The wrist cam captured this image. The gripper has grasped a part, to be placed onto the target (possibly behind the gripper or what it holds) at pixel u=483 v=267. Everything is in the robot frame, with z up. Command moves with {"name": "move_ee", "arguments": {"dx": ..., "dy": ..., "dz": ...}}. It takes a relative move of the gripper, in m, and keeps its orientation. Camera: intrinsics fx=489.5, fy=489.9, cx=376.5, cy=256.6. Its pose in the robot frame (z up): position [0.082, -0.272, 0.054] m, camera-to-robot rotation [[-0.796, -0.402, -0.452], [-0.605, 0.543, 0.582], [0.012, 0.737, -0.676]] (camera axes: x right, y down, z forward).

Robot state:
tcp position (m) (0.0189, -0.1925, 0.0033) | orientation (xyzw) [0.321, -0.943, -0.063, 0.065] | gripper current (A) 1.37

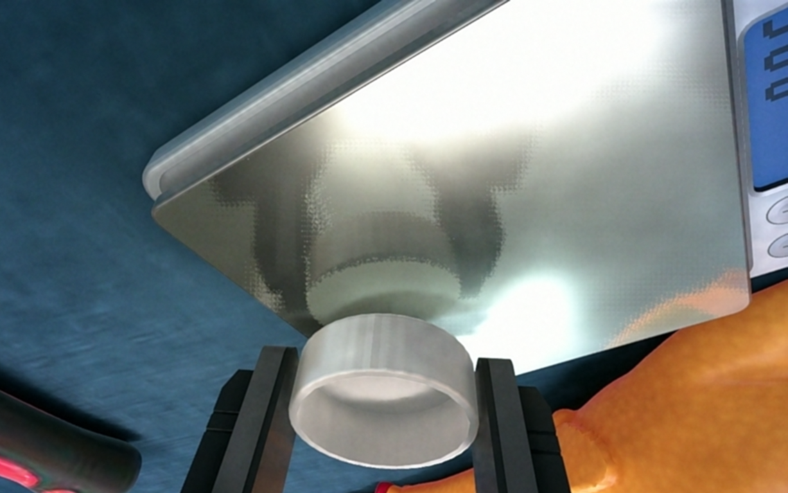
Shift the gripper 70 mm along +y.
{"name": "move_ee", "arguments": {"dx": 0.0000, "dy": 0.0700, "dz": 0.0000}}
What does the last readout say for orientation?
[0.321, -0.943, -0.063, 0.065]
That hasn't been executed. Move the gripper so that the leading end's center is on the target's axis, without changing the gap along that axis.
{"name": "move_ee", "arguments": {"dx": -0.0016, "dy": -0.0321, "dz": 0.0000}}
